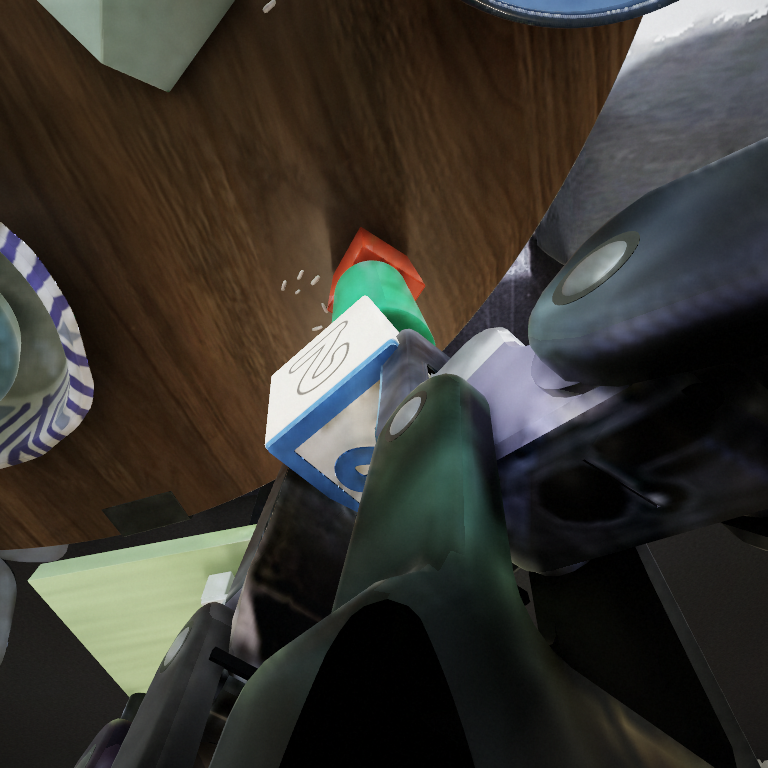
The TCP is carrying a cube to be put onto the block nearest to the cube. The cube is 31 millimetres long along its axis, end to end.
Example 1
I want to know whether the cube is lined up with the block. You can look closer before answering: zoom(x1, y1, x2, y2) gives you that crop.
zoom(220, 190, 510, 480)
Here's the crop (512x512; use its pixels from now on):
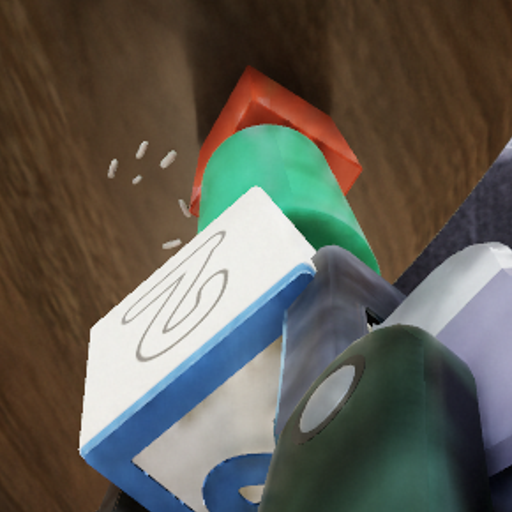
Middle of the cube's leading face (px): (243, 330)

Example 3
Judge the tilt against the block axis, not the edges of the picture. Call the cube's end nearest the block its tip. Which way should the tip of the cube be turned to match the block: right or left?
Right

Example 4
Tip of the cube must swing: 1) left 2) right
2
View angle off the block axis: 24 degrees
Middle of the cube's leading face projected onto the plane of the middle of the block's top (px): (243, 316)
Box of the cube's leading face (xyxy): [87, 181, 385, 455]
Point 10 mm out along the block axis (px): (292, 332)

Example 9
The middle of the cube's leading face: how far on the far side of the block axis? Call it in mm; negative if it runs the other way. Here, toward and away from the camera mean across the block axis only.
1
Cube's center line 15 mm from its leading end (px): (260, 380)
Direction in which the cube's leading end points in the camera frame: [-0.20, -0.44, 0.88]

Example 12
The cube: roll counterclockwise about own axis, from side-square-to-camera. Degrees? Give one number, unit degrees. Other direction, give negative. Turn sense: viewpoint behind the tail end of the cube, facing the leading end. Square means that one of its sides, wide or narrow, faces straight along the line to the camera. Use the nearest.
24
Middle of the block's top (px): (288, 303)
